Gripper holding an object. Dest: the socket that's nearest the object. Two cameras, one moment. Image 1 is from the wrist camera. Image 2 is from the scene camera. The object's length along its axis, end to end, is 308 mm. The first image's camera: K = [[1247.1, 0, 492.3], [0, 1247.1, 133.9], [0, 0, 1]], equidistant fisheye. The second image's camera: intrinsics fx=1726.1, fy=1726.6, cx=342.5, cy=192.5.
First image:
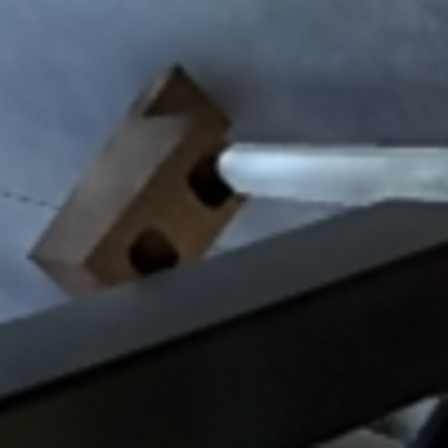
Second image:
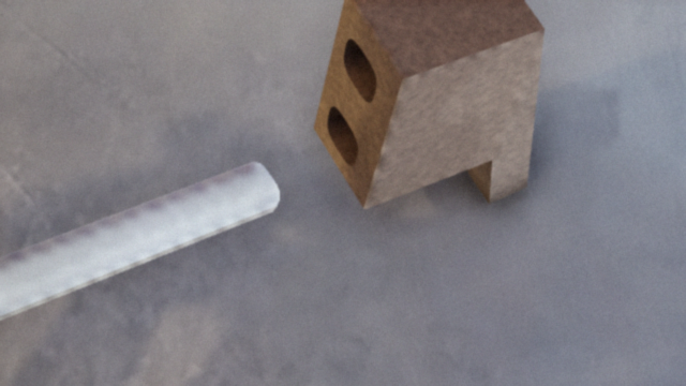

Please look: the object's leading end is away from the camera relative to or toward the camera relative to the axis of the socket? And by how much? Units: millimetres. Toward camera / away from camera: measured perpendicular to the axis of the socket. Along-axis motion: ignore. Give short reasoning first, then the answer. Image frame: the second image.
The second image: leading end at [267, 184], socket at [342, 136]
The first image: leading end at [239, 169], socket at [211, 181]
Let g be the gap along the axis, d the offset away from the second image's camera, and s the offset downward in the second image
s ≈ 4.2 mm
In the second image it looks 18.5 mm out along the axis: 0.92 g + 0.39 d = 18.5
In the first image it looks 6.3 mm out along the axis: 0.49 g + 0.82 d - 0.27 s = 6.3
Solving: g = 21.8 mm, d = -4.0 mm
=> 4.0 mm toward

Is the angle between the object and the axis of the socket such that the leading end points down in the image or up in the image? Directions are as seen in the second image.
Up

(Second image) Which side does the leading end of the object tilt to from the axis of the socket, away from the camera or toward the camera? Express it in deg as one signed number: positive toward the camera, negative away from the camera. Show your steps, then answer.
If it were straight, the object would be seen about 70° from end-on
It's seen about 63° from end-on
Its back end leans 70 - 63 = 7° toward the camera, so its leading end points away from the camera
=> -7

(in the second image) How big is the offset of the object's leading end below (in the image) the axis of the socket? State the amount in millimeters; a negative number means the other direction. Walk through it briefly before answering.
Leading end at [267, 184], socket at [342, 136]
Gap along the axis ≈ 21.8 mm
Pushed straight in, it lands at [355, 152]
Its miss has a component of 19.1 px down in the image
Scale that way ≈ 4.58 px/mm
Offset = 19.1 / 4.58 = 4.2 mm
=> +4.2
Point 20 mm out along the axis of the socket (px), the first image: [254, 181]
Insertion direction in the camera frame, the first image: [-0.68, 0.04, 0.74]
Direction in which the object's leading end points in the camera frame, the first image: [-0.57, 0.02, 0.82]
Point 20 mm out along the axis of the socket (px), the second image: [261, 166]
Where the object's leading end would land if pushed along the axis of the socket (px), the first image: [193, 170]

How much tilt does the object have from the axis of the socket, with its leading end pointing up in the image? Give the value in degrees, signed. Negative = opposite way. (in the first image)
+1
